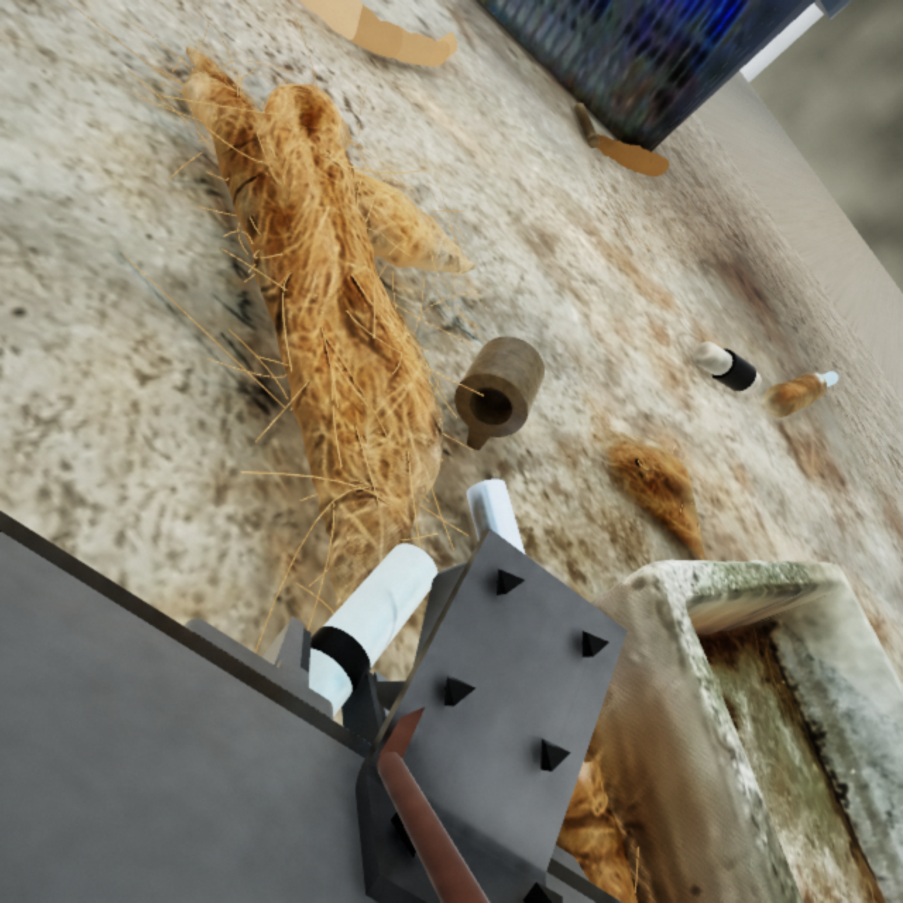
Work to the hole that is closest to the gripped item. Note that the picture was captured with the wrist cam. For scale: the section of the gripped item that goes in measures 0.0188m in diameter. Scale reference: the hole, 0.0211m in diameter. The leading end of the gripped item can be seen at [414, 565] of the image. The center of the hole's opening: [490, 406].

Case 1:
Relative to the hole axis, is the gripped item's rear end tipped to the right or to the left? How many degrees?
10 degrees left

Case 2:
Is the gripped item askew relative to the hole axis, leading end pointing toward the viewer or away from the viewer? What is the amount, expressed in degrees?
4 degrees away
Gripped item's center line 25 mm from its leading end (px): [375, 613]
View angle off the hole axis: 37 degrees
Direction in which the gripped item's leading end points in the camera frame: [0.46, -0.47, 0.76]
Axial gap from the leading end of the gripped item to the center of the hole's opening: 100.1 mm
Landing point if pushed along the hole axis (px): [493, 409]
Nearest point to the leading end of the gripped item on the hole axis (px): [410, 561]
